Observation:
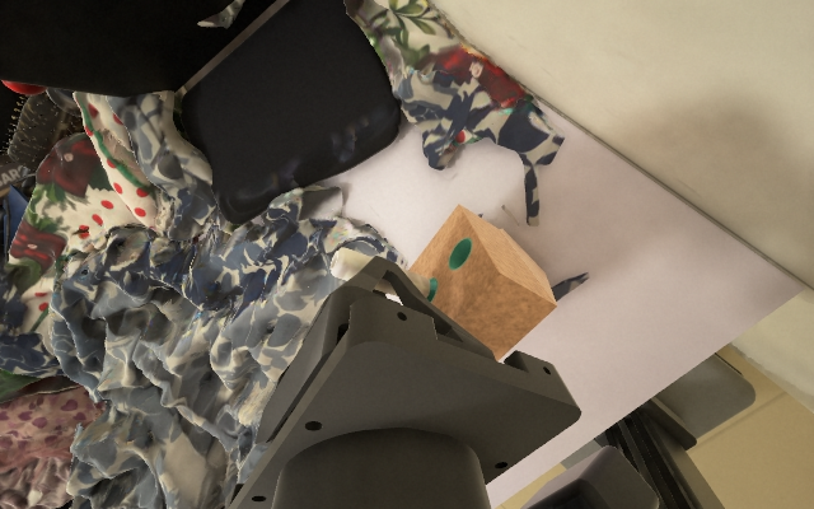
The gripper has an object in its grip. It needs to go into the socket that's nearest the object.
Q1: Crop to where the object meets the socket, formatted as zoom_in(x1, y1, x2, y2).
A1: zoom_in(320, 190, 470, 340)
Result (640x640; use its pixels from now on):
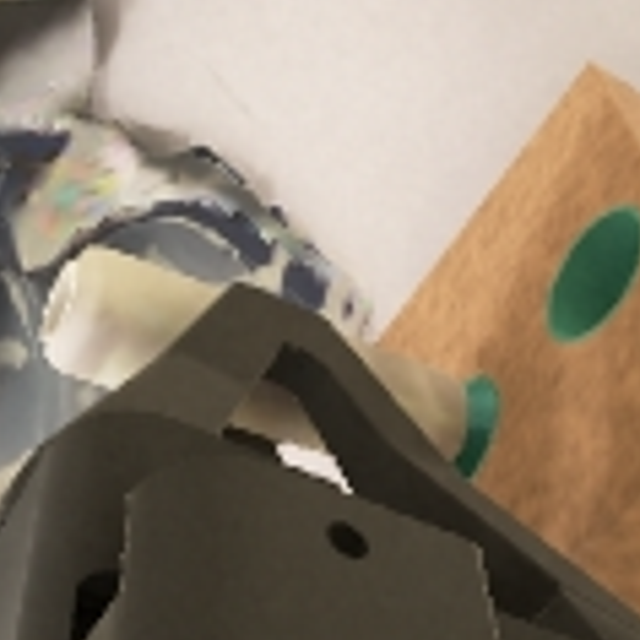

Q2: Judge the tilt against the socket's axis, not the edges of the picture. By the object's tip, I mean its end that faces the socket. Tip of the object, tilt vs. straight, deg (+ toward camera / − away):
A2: -6.2°

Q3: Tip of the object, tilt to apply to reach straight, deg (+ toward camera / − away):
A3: 6.2°

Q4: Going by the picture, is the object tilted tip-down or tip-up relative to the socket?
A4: tip-up

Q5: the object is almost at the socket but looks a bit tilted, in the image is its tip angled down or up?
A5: its tip is angled up.

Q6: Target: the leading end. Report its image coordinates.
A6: (445, 432)

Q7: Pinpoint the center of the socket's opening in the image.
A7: (456, 441)

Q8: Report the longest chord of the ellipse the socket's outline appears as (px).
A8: 133 px

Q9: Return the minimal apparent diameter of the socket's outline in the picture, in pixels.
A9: 58 px

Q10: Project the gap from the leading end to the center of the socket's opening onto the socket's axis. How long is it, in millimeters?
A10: 3.2 mm

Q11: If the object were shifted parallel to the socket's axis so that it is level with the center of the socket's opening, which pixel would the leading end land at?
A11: (463, 441)

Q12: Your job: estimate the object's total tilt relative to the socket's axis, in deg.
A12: 9.0°
